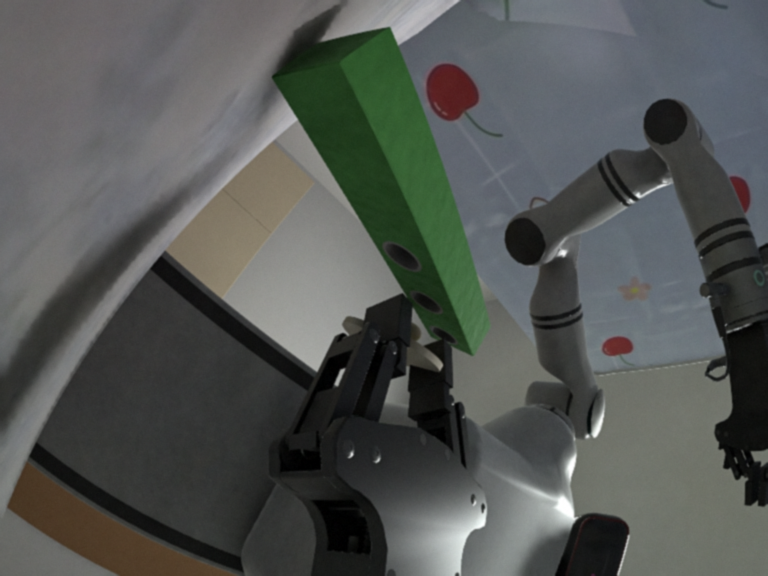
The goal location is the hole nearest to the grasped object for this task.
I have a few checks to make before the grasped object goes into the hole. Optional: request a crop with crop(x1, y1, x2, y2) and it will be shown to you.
crop(370, 260, 470, 360)
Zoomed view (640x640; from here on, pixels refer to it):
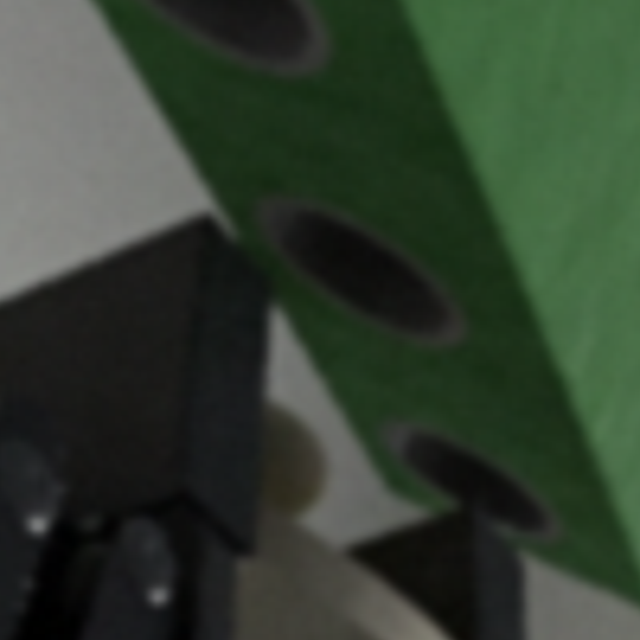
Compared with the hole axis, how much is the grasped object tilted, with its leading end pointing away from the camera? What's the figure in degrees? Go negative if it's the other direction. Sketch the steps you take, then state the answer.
If it were straight, the grasped object would be seen about 75° from end-on
It's seen about 71° from end-on
Its rear end leans 75 - 71 = 4° closer to the camera, so its leading end points farther from the camera
So: 4
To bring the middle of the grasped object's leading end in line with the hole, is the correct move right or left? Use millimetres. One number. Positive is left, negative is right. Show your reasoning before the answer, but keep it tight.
Leading end at x=267, y=409, hole at x=359, y=272
Gap along the axis ≈ 12.1 mm
Pushed straight in, it lands at x=358, y=271
Its miss has a component of 2.0 px left
Scale that way ≈ 14.08 px/mm
Offset = 2.0 / 14.08 = 0.1 mm
So: -0.1
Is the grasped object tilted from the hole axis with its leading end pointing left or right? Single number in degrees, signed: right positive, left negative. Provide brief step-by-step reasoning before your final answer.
Leading end at x=267, y=409
10 mm back along its center line: x=199, y=530
If it were straight, that would be at x=189, y=527
The difference has a component of 10.4 px right
At about 14.66 px/mm, that's 10.4 / 14.66 = 0.7 mm
Its rear end leans asin(0.7 / 10) = 4° that way, so its leading end points left
So: -4
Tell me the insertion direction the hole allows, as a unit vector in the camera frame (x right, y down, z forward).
[0.55, -0.78, 0.29]
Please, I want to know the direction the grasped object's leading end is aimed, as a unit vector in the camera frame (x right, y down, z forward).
[0.49, -0.79, 0.37]
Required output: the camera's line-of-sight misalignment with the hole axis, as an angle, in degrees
71°
